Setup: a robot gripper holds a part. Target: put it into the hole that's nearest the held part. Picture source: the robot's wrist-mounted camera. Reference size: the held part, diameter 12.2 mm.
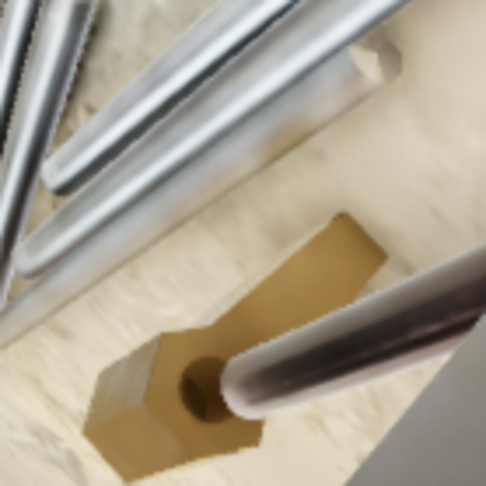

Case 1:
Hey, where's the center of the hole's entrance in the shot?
[211, 389]
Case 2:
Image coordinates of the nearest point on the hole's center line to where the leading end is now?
[229, 381]
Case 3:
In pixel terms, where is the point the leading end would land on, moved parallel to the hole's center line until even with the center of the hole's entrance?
[230, 395]
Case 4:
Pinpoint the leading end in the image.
[248, 386]
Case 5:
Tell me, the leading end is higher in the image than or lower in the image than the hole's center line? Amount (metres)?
0.0024 m lower
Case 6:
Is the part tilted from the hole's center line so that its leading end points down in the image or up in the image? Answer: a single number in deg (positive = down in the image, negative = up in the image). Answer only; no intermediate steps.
-2
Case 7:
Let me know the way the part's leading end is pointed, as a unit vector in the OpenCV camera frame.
[-0.51, 0.32, 0.80]
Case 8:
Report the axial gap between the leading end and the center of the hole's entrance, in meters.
0.0076
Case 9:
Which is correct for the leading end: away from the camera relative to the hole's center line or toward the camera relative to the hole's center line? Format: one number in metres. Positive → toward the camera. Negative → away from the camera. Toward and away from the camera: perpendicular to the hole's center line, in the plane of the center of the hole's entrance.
-0.0032
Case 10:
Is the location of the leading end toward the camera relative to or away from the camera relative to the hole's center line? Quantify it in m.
0.0032 m away
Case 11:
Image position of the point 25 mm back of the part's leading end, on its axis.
[315, 361]
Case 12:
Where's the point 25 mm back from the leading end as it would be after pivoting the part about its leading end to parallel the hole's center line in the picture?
[318, 355]
